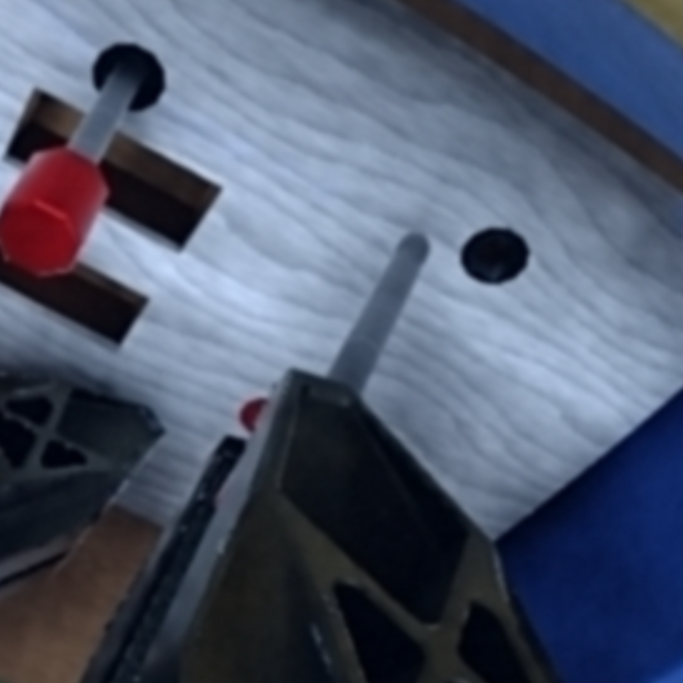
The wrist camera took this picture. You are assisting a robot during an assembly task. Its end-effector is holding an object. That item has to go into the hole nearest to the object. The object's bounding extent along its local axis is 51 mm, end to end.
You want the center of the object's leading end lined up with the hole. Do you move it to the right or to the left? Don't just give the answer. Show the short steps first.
Leading end at [419, 236], hole at [494, 256]
Gap along the axis ≈ 14.4 mm
Pushed straight in, it lands at [417, 177]
Its miss has a component of 69.2 px to the left
Scale that way ≈ 7.12 px/mm
Offset = 69.2 / 7.12 = 9.7 mm
Answer: right
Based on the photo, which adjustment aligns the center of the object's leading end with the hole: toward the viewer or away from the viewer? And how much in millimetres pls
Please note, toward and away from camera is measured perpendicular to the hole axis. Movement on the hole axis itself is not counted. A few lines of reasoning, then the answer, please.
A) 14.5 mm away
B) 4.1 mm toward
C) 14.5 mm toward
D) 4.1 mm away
Leading end at [419, 236], hole at [494, 256]
Gap along the axis ≈ 14.4 mm
Pushed straight in, it lands at [417, 177]
Its miss has a component of 86.8 px toward the viewer
Scale that way ≈ 5.99 px/mm
Offset = 86.8 / 5.99 = 14.5 mm
Answer: A
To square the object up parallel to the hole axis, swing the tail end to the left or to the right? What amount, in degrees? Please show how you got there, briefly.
Leading end at [419, 236]
20 mm back along its center line: [375, 322]
If it were straight, that would be at [423, 343]
The difference has a component of 44.4 px to the left
At about 9.47 px/mm, that's 44.4 / 9.47 = 4.7 mm
Its tail end leans asin(4.7 / 20) = 14° that way, so its leading end points to the right
Answer: 14 degrees right
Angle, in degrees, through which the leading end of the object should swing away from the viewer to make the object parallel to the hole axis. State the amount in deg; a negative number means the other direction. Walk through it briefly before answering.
Leading end at [419, 236]
20 mm back along its center line: [375, 322]
If it were straight, that would be at [423, 343]
The difference has a component of 20.5 px toward the viewer
At about 7.29 px/mm, that's 20.5 / 7.29 = 2.8 mm
Its tail end leans asin(2.8 / 20) = 8° that way, so its leading end points away from the viewer
Answer: -8
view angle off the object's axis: 30 degrees
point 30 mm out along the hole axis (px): [514, 404]
